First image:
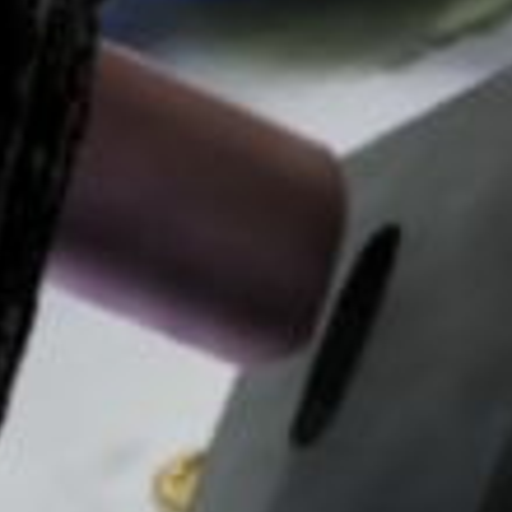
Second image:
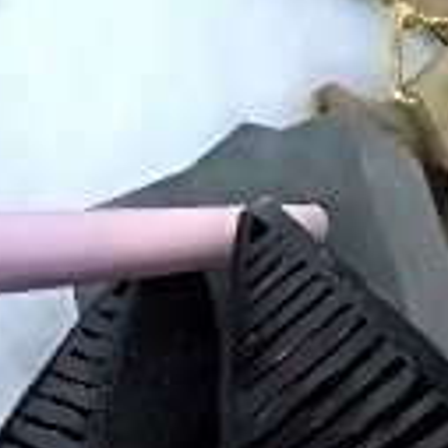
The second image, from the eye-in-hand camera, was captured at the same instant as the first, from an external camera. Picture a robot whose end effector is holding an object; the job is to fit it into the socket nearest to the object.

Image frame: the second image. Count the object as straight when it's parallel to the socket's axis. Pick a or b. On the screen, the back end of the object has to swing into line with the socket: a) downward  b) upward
b
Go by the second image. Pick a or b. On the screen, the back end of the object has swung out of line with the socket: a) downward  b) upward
a
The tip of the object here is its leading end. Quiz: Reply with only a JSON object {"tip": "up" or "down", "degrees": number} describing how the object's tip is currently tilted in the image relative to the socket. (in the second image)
{"tip": "up", "degrees": 9}
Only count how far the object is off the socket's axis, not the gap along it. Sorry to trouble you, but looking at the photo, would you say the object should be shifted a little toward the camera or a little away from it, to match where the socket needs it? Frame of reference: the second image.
away
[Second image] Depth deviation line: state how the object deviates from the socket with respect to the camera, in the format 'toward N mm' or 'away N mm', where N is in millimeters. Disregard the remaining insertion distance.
toward 2 mm
